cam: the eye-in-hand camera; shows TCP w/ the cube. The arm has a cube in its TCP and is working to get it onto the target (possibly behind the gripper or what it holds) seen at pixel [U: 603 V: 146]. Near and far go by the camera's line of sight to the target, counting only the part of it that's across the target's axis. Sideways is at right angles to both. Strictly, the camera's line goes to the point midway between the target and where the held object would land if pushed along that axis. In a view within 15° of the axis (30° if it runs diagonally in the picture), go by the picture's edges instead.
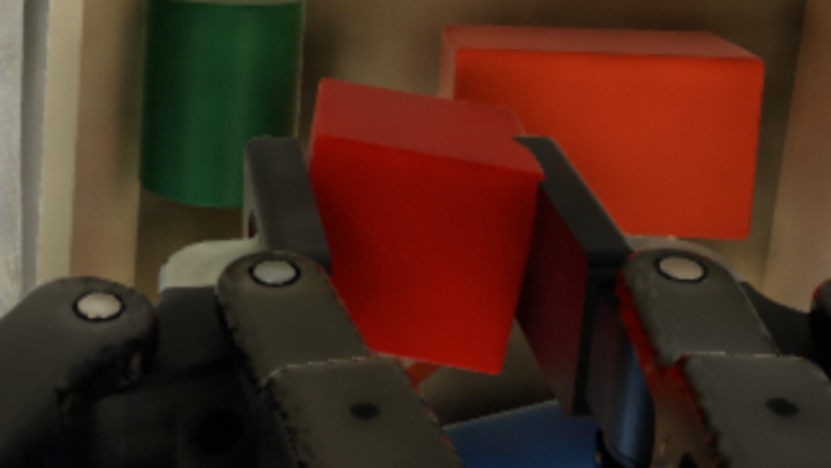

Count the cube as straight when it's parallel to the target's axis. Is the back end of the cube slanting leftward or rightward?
It slants leftward.
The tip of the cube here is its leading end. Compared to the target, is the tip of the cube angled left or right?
Right.
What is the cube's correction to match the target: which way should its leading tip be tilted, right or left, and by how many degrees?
Left, 2 degrees
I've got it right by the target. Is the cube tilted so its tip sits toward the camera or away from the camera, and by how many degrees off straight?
Tip toward the camera, 4°
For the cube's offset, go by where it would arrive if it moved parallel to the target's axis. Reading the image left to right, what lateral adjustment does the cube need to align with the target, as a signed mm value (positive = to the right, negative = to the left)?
+30.3 mm
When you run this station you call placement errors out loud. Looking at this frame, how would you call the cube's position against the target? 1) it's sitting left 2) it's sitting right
1
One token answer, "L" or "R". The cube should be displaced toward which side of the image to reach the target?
R
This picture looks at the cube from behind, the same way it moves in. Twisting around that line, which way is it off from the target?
Clockwise.
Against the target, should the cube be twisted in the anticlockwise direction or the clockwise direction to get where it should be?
anticlockwise
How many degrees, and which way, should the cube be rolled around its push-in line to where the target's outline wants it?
8° counterclockwise.
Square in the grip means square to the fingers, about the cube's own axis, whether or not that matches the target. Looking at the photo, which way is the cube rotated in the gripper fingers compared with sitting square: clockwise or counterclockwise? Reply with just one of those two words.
clockwise
